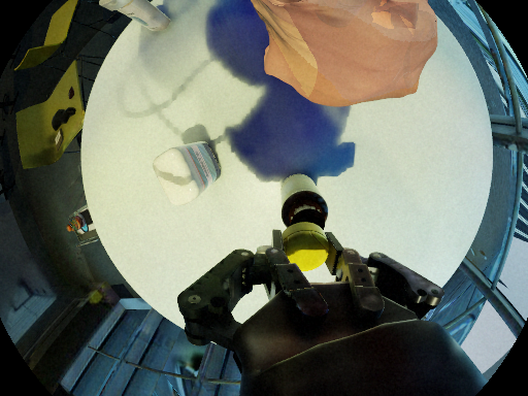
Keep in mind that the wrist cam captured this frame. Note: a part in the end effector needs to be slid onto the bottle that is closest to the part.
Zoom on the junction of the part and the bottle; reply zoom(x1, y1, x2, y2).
zoom(260, 180, 370, 290)
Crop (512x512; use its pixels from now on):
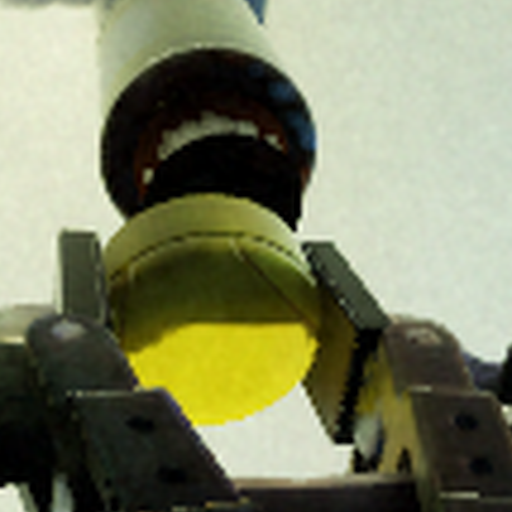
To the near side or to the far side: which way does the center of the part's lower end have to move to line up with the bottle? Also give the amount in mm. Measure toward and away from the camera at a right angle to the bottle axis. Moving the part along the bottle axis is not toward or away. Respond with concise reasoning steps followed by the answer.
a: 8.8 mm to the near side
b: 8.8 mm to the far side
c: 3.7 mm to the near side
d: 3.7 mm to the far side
Leading end at [198, 286], bottle at [224, 208]
Gap along the axis ≈ 19.8 mm
Pushed straight on, it lands at [188, 233]
Its miss has a component of 16.4 px to the far side
Scale that way ≈ 4.43 px/mm
Offset = 16.4 / 4.43 = 3.7 mm
=> c
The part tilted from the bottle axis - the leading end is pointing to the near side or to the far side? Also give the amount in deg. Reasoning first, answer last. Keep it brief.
If it were straight, the part would be seen about 33° from end-on
It's seen about 39° from end-on
Its rear end leans 39 - 33 = 6° to the far side, so its leading end points to the near side
=> near side, 6°
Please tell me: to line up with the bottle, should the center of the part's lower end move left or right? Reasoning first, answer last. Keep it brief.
Leading end at [198, 286], bottle at [224, 208]
Gap along the axis ≈ 19.8 mm
Pushed straight on, it lands at [188, 233]
Its miss has a component of 39.9 px left
Scale that way ≈ 5.03 px/mm
Offset = 39.9 / 5.03 = 7.9 mm
=> right
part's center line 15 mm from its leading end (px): [208, 342]
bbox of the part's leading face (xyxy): [89, 194, 304, 366]
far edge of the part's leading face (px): [216, 362]
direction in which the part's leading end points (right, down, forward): [0.05, -0.44, 0.90]
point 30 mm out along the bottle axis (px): [245, 289]
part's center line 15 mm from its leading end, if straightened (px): [207, 334]
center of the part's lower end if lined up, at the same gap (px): [237, 259]
